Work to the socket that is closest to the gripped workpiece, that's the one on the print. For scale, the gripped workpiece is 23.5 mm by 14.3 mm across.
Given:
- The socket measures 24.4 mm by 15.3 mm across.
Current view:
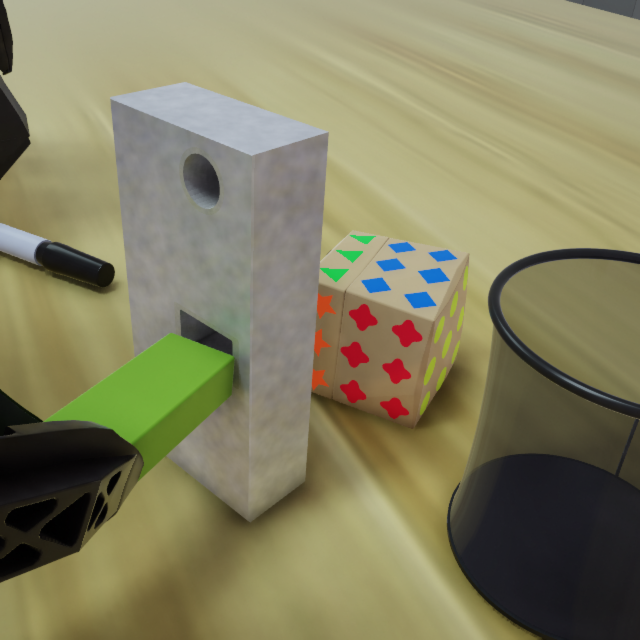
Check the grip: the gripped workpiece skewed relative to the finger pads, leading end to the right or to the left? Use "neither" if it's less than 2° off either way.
neither
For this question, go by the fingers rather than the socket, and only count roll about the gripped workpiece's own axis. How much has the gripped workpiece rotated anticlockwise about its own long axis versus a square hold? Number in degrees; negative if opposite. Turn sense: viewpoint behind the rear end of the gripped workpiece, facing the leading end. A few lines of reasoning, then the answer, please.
Across its leading end, its midline runs from [169, 350] to [234, 375]
Square in the fingers, that would run from [169, 351] to [234, 375]
So it's rolled about 1° clockwise
Answer: -1
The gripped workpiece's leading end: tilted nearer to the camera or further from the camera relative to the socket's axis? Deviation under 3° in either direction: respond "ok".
Further
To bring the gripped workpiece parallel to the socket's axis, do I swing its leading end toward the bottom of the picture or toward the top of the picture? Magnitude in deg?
8° down
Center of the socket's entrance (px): [205, 345]
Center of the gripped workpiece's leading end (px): [201, 363]
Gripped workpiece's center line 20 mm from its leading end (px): [162, 394]
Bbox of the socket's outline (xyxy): [179, 308, 232, 381]
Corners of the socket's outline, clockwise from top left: [179, 308], [232, 341], [232, 381], [181, 348]
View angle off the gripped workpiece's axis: 45°
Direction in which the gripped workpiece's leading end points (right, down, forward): [0.42, -0.40, 0.81]
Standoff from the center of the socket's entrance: 4.1 mm
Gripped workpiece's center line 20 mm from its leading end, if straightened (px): [148, 391]
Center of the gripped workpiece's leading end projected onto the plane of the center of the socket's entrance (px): [211, 357]
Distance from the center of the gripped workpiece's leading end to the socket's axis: 4.4 mm
